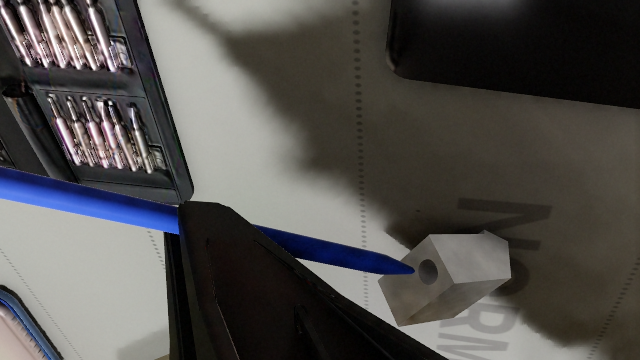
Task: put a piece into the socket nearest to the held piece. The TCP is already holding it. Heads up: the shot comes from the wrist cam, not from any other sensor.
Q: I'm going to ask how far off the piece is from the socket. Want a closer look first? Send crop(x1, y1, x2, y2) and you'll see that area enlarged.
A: crop(330, 200, 470, 340)
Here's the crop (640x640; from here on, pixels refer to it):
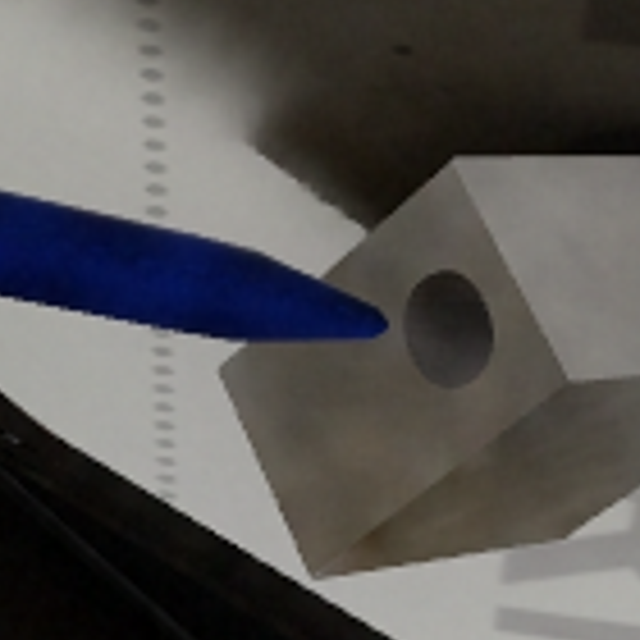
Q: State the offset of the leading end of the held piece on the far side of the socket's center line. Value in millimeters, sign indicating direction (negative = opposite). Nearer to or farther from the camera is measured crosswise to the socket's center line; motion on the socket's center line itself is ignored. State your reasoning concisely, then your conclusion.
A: Leading end at (383, 325), socket at (447, 329)
Gap along the axis ≈ 8.3 mm
Pushed straight in, it lands at (465, 319)
Its miss has a component of 18.9 px toward the camera
Scale that way ≈ 10.95 px/mm
Offset = 18.9 / 10.95 = 1.7 mm
Answer: -1.7
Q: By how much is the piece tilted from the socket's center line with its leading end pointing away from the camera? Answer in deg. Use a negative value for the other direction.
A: -4
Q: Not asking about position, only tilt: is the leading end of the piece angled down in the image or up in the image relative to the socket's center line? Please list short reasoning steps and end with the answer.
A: Leading end at (383, 325)
30 mm back along its center line: (17, 247)
If it were straight, that would be at (38, 350)
The difference has a component of 104.8 px up in the image
At about 16.73 px/mm, that's 104.8 / 16.73 = 6.3 mm
Its tail end leans asin(6.3 / 30) = 12° that way, so its leading end points down in the image
Answer: Down
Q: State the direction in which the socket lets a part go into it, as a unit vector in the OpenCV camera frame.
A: [0.80, 0.06, 0.60]
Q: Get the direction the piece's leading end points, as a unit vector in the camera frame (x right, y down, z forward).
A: [0.84, 0.25, 0.48]
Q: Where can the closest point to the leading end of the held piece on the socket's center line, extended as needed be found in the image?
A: (365, 335)
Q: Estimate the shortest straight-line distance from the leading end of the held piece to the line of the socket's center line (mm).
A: 1.8 mm
